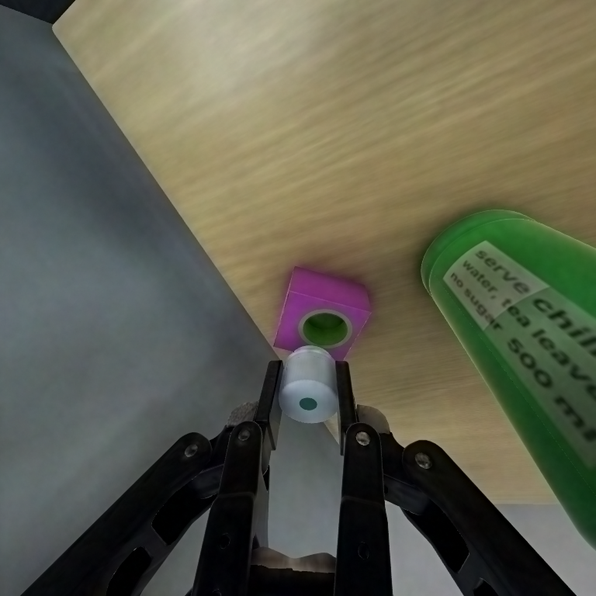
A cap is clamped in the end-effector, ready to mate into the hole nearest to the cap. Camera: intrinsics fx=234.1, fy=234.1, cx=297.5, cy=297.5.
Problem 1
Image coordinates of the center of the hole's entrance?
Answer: (324, 330)
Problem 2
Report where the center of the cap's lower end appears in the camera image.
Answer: (311, 362)
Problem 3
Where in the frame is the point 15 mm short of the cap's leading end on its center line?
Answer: (309, 382)
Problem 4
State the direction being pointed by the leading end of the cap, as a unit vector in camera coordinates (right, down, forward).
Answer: [0.10, -0.45, 0.89]
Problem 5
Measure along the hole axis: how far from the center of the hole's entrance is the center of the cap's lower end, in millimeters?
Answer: 32.4 mm
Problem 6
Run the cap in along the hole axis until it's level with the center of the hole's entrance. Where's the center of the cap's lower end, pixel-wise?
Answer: (313, 325)
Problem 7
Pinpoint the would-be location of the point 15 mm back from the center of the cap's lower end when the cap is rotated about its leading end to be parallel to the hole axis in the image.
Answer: (309, 385)
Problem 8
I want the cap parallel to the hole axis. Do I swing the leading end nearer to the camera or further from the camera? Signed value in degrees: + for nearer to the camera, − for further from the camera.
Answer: 10
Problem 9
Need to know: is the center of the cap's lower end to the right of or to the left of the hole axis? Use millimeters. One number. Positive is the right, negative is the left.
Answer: -8.1
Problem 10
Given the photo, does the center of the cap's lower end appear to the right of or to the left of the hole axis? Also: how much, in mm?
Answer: 8.1 mm left
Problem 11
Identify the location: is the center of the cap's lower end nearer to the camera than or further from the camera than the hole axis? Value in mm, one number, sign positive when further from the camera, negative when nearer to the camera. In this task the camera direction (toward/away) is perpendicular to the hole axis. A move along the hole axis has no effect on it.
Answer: -4.1
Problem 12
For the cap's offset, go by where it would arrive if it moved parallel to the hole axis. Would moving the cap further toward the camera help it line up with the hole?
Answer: No
